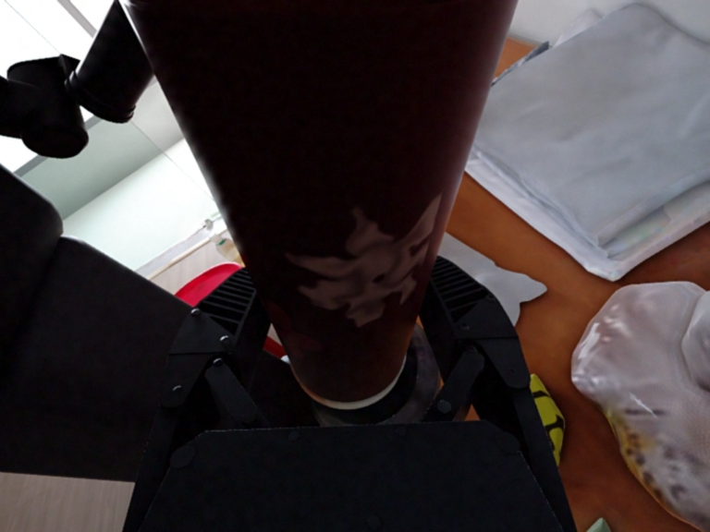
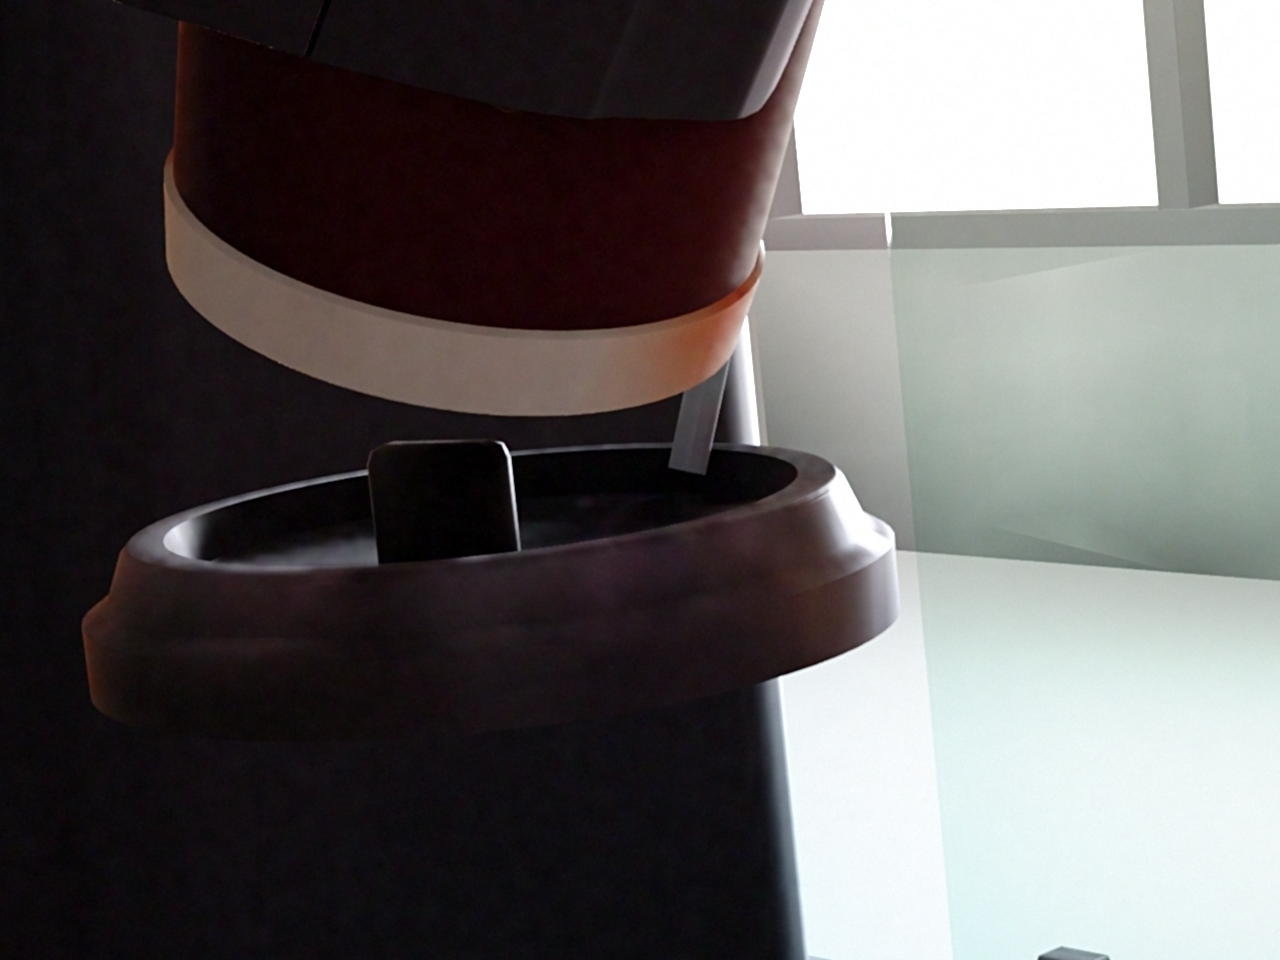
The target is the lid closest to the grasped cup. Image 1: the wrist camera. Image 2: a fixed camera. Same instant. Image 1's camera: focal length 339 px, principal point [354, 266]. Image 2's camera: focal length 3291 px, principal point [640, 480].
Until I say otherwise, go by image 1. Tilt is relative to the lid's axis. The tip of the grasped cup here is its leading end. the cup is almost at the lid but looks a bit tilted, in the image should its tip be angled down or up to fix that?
its tip should be angled up.
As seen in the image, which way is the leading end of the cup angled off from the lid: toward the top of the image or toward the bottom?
bottom
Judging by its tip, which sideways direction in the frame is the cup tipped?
Left
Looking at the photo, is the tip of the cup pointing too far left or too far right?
It's pointing too far left.
